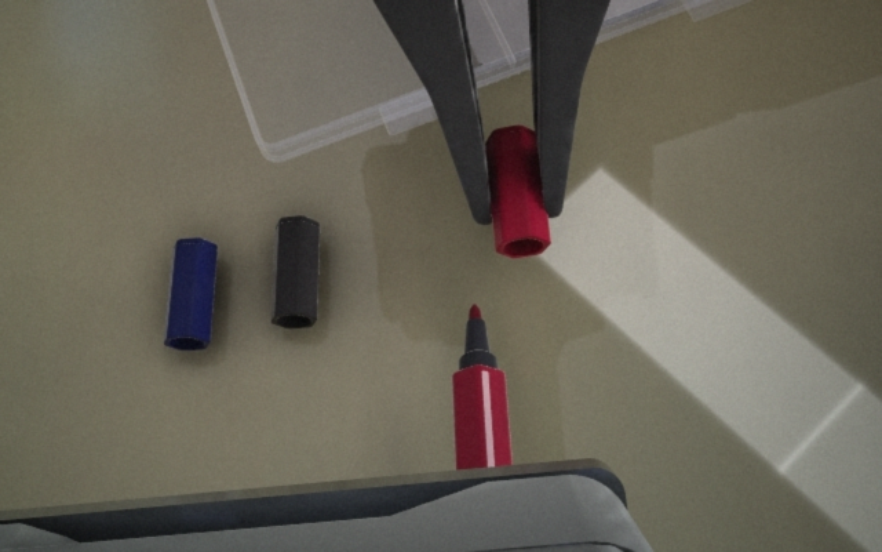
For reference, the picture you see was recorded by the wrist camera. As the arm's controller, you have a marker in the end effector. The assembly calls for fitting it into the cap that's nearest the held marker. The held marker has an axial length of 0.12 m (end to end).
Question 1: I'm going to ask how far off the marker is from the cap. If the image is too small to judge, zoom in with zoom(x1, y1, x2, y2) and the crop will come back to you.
zoom(300, 170, 590, 460)
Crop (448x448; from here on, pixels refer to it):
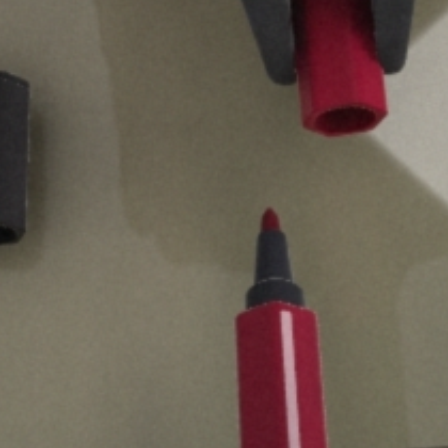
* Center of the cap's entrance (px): (345, 120)
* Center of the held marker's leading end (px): (269, 207)
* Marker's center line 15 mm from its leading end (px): (275, 306)
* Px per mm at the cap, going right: 7.5
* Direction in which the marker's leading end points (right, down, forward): [-0.03, -0.79, 0.62]
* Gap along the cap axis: 1.3 cm
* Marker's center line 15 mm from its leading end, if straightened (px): (279, 320)
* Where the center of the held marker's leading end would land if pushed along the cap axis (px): (261, 115)

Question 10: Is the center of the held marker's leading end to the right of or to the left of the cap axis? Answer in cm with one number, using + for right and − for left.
-1.1

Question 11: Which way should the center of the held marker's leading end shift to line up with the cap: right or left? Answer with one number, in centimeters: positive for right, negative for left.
1.1

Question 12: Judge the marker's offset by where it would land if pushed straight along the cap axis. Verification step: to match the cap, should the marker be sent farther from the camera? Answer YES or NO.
YES

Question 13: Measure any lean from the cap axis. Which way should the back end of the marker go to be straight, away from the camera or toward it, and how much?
Away from the camera, 16 degrees.

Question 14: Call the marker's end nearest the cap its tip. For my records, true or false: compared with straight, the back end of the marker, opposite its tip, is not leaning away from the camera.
True

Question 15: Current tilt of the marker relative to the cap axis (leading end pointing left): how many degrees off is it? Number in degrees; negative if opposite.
-1
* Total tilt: 16°
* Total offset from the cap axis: 1.2 cm
